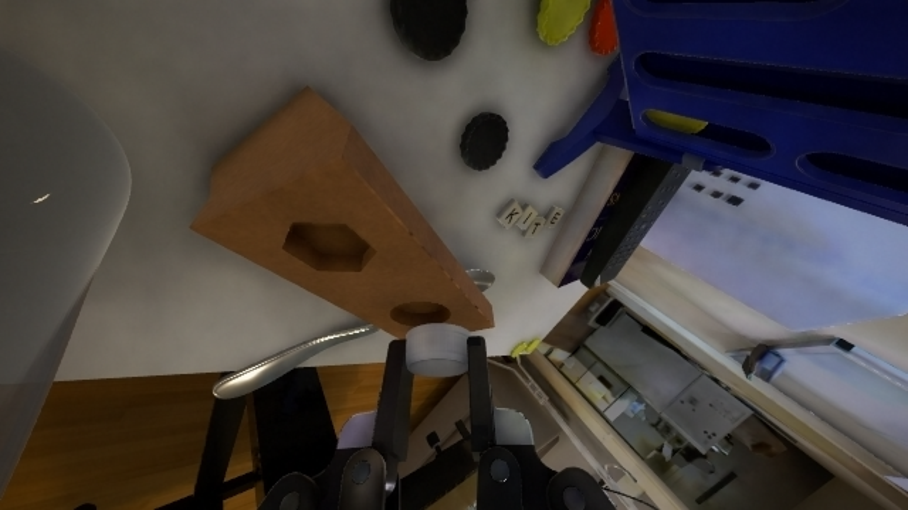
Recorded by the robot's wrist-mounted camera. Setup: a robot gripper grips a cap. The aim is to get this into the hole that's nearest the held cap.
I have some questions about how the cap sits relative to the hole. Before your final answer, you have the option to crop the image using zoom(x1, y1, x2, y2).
zoom(320, 200, 530, 410)
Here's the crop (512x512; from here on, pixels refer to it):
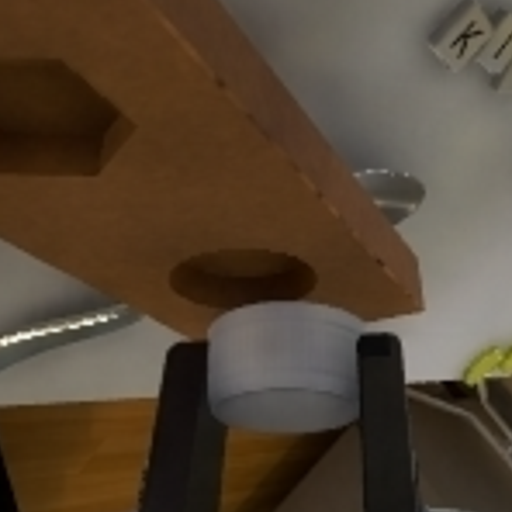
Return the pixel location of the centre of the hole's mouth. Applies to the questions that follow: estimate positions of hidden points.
(243, 282)
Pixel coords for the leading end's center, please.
(289, 335)
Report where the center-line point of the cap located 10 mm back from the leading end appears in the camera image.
(287, 393)
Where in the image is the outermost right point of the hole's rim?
(317, 281)
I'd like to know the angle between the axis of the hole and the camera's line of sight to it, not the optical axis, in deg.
66.5°
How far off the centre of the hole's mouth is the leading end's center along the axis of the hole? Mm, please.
15.6 mm
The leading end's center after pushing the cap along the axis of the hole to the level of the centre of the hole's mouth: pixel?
(287, 254)
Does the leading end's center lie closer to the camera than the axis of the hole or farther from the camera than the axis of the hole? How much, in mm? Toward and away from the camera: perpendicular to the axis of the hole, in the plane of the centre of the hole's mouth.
Closer, 12.6 mm
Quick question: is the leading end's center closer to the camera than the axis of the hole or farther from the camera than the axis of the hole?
Closer
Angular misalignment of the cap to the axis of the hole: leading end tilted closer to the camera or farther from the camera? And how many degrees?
Farther, 3.0°
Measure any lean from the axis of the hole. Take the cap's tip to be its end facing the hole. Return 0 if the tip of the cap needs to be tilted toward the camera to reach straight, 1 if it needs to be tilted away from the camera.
0
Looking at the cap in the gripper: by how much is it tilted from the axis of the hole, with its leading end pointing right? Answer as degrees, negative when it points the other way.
2.2
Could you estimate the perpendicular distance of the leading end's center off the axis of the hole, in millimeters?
15.2 mm
